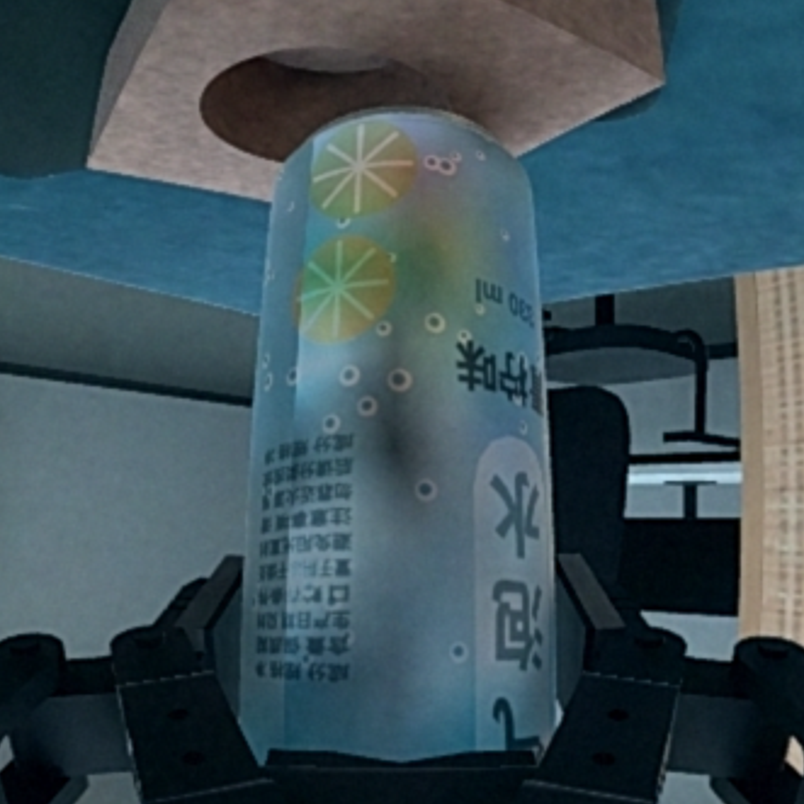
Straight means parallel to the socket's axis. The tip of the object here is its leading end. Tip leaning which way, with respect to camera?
Away from the camera.
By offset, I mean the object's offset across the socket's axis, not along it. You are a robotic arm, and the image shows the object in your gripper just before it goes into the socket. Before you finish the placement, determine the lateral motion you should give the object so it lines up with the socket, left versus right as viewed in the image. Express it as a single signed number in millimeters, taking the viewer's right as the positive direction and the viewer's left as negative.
-18 mm
